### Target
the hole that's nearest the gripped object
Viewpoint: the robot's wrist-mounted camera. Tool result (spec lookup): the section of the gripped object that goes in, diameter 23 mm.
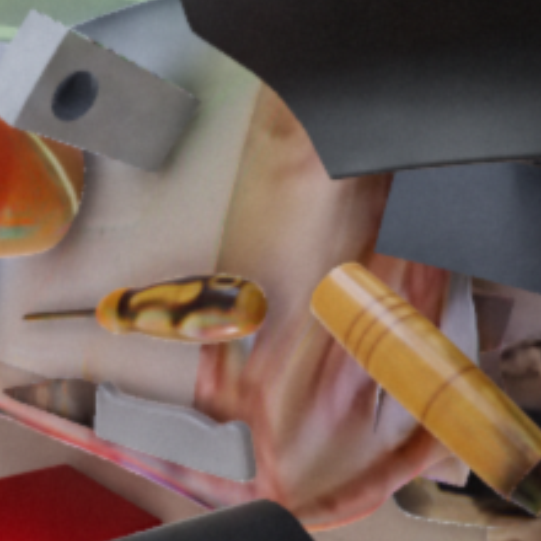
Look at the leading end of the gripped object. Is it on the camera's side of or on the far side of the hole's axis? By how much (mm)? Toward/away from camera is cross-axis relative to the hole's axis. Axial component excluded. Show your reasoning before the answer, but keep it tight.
Leading end at [337, 289], hole at [75, 96]
Gap along the axis ≈ 167.0 mm
Pushed straight in, it lands at [68, 96]
Its miss has a component of 5.9 px towards the camera
Scale that way ≈ 1.64 px/mm
Offset = 5.9 / 1.64 = 3.6 mm
Answer: camera's side, 3.6 mm
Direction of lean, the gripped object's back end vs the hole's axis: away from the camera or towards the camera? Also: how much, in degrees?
towards, 9°
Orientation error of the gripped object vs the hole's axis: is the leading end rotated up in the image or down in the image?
up
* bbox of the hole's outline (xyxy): [51, 70, 98, 121]
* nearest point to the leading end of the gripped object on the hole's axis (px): [344, 288]
